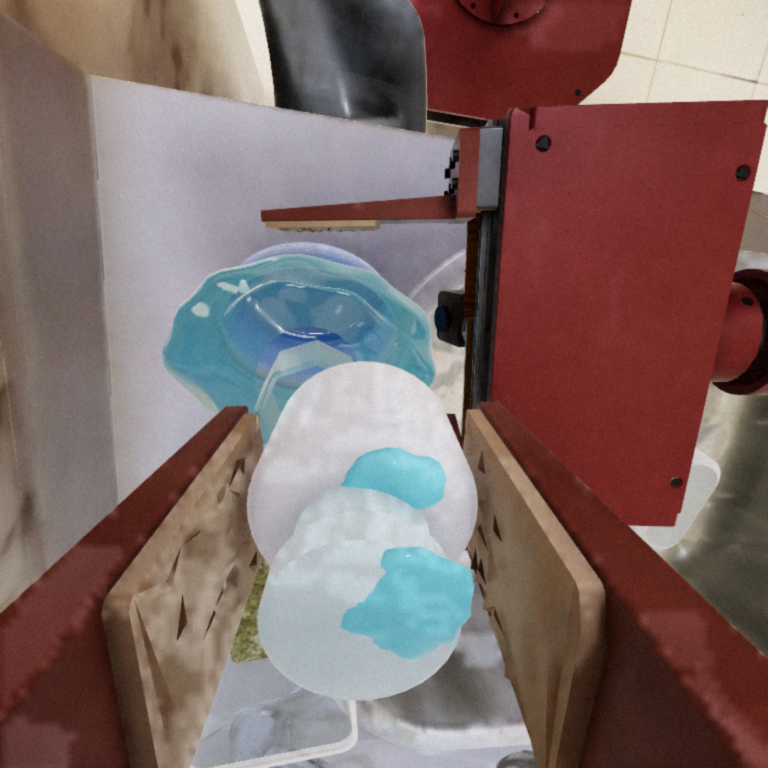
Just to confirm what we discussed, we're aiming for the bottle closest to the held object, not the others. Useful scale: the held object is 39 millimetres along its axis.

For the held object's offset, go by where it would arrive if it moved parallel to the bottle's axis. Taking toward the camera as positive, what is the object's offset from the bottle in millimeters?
1.1 mm
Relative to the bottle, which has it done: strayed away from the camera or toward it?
toward
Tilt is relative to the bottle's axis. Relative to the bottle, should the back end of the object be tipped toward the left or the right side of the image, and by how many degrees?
Toward the right side, 7 degrees
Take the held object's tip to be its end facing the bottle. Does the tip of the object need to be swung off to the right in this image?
No.
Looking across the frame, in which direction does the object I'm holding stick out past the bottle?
To the right.
